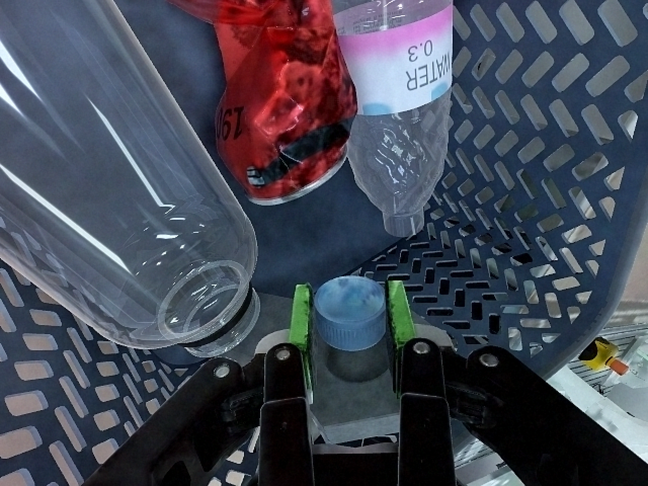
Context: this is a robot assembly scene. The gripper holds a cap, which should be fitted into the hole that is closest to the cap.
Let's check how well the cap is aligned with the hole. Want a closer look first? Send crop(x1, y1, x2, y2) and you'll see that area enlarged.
crop(250, 270, 420, 440)
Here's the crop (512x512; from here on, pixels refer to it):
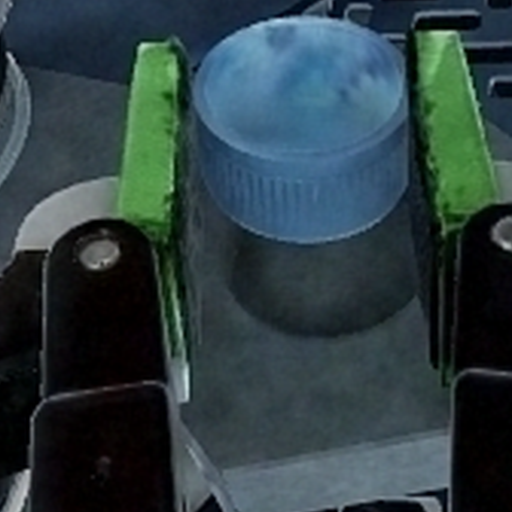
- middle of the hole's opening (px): (326, 235)
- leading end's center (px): (306, 169)
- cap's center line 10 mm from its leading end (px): (304, 117)
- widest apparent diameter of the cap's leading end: 204 px
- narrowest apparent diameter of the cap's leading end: 148 px
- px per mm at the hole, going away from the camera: 5.3
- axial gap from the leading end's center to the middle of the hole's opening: 1.98 cm
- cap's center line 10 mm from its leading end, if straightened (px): (294, 124)
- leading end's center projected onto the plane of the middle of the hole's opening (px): (328, 248)

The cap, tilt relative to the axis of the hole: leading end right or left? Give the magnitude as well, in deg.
10° left

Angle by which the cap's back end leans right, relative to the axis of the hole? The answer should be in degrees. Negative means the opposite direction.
10

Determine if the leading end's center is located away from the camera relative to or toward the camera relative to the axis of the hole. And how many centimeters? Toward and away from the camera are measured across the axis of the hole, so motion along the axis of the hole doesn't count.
0.24 cm toward

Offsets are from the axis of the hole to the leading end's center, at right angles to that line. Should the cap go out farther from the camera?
Yes
